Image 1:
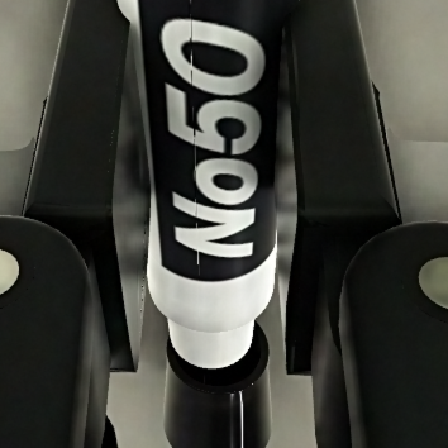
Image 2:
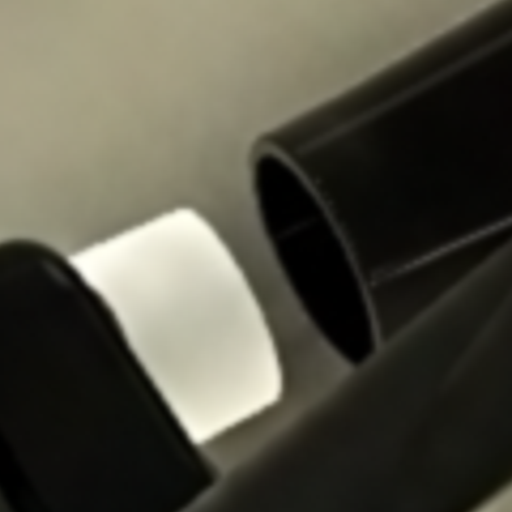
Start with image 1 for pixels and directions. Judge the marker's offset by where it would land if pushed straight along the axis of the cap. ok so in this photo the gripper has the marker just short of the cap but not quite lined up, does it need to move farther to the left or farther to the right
farther to the right
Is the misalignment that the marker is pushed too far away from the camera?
No
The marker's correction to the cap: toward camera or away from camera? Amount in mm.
Away from camera, 2 mm.
